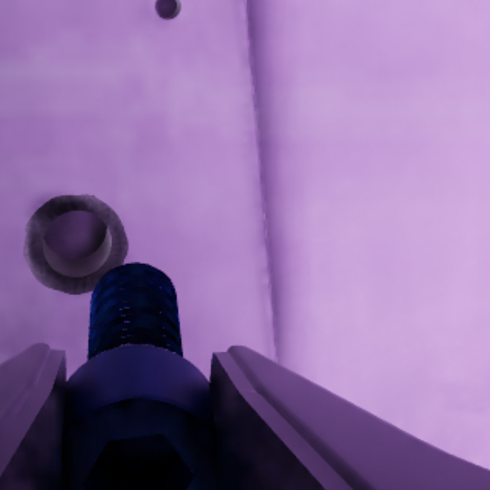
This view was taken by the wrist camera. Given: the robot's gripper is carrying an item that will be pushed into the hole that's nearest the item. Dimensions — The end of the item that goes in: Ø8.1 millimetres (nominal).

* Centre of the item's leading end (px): (134,301)
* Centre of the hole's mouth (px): (77,244)
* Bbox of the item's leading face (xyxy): [90, 260, 177, 341]
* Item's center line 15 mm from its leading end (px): (136,383)
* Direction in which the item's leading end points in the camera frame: [-0.04, -0.19, 0.98]
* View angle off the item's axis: 25.5°
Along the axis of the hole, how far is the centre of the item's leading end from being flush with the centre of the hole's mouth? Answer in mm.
Can't tell exactly when looking along the axis: probably 38 to 54 mm. A side view would help.
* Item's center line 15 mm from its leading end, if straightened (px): (150,353)
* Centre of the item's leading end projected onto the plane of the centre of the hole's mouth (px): (106,212)
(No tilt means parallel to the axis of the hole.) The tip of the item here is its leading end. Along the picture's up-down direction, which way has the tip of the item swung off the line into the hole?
Upward
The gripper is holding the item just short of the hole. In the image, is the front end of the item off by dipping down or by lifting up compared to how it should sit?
up
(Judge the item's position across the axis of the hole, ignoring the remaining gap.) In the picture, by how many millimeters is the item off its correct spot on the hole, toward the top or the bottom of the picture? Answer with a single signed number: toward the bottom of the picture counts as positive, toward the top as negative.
-4 mm
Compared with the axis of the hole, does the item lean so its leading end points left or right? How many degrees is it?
4.3° right
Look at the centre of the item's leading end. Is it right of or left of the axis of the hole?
Right
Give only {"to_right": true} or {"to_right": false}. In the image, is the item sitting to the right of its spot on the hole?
{"to_right": true}
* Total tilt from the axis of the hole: 10.5°
